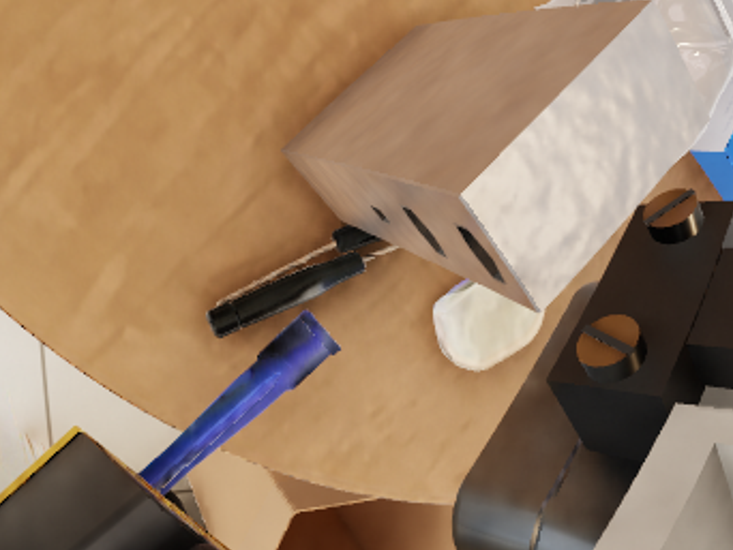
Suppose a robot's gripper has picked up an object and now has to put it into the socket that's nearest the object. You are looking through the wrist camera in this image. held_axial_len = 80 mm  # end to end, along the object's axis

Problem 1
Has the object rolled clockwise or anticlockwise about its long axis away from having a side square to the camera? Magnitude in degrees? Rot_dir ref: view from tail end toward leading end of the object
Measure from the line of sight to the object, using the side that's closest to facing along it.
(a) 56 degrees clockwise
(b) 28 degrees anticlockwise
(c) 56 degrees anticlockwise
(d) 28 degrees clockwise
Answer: d
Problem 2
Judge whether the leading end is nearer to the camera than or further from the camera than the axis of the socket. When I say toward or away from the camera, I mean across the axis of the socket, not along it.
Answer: further
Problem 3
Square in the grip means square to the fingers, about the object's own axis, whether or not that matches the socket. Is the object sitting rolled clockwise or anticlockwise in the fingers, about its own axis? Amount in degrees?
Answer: 0 degrees
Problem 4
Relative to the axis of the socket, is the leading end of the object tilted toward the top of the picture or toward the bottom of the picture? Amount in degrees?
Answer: down, 2 degrees
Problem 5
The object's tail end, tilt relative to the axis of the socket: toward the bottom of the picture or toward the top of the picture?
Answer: up
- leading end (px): x=324, y=328
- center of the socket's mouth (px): x=425, y=232
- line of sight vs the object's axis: 87 degrees
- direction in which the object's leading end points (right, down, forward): [0.74, -0.68, -0.03]
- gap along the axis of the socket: 2.7 cm
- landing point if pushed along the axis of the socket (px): x=417, y=236
